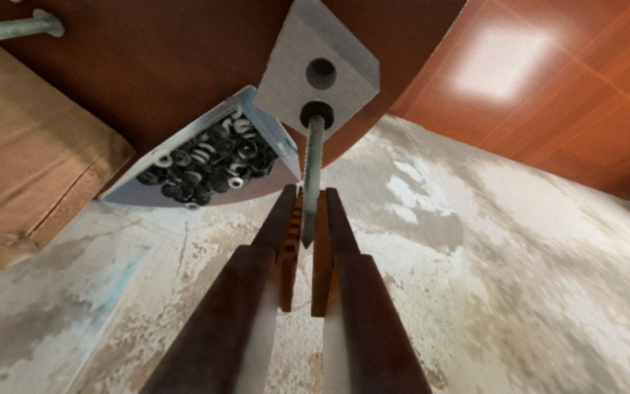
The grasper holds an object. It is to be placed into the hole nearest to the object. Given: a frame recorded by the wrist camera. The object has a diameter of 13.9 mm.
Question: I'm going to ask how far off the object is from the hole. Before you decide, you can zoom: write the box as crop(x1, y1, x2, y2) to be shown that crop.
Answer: crop(170, 0, 450, 280)
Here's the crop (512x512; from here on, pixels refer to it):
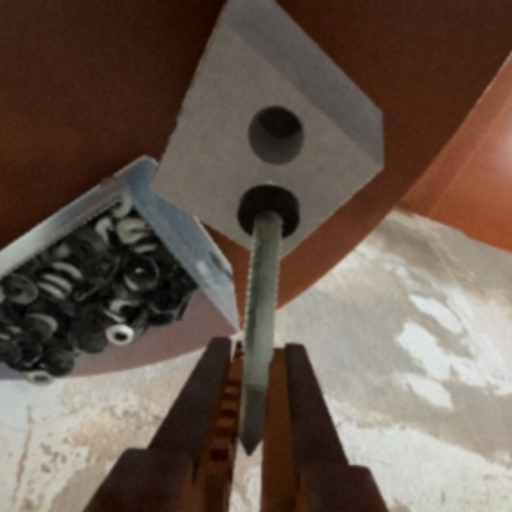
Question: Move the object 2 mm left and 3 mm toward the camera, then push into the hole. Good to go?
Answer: Not yet. That move goes the wrong way. Swing the object's rear end 5.2 deg left and 6.6 deg toward the camera, pivoting on its leading end. Shift the object 2 mm left and 3 mm away from the camera. Then slide it straight in.
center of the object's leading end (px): x=270, y=196
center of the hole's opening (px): x=275, y=137
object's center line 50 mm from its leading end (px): x=252, y=415
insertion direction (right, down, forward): [0.14, -0.88, 0.46]
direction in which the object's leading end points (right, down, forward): [0.07, -0.94, 0.34]
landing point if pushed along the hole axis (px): x=284, y=127
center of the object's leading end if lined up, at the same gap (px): x=261, y=205
